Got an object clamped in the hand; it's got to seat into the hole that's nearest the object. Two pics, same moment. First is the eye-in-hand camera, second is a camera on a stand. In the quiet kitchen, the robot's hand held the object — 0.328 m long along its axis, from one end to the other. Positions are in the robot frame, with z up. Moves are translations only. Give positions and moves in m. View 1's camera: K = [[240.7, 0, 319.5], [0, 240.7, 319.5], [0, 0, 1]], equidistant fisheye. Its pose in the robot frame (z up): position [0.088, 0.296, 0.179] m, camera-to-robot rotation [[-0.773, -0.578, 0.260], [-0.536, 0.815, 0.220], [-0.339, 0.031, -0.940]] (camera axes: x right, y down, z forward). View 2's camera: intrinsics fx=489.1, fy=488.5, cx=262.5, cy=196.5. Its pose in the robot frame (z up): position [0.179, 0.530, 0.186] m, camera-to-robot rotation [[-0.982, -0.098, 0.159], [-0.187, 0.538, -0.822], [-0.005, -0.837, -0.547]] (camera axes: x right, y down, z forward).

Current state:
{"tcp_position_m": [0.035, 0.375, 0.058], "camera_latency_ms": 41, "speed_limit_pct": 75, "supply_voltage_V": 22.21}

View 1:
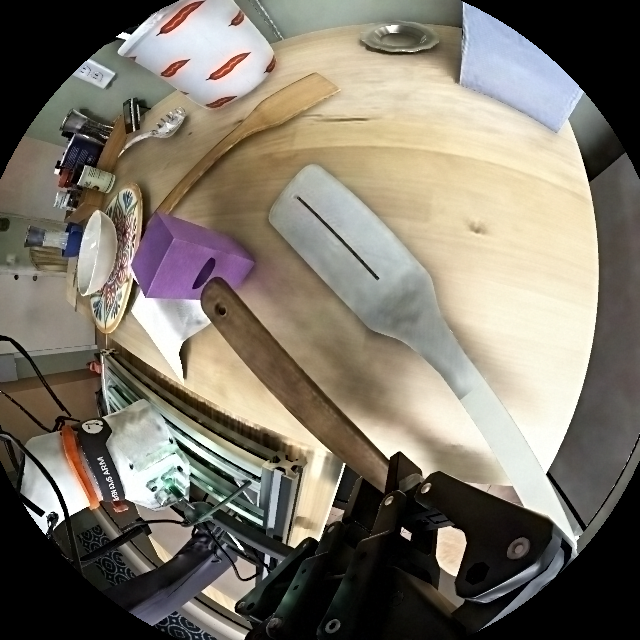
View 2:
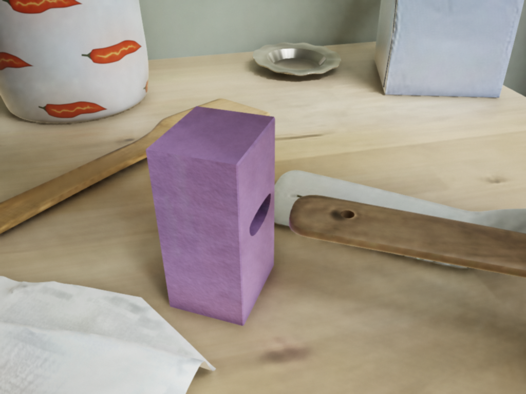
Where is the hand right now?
[0.035, 0.375, 0.058]
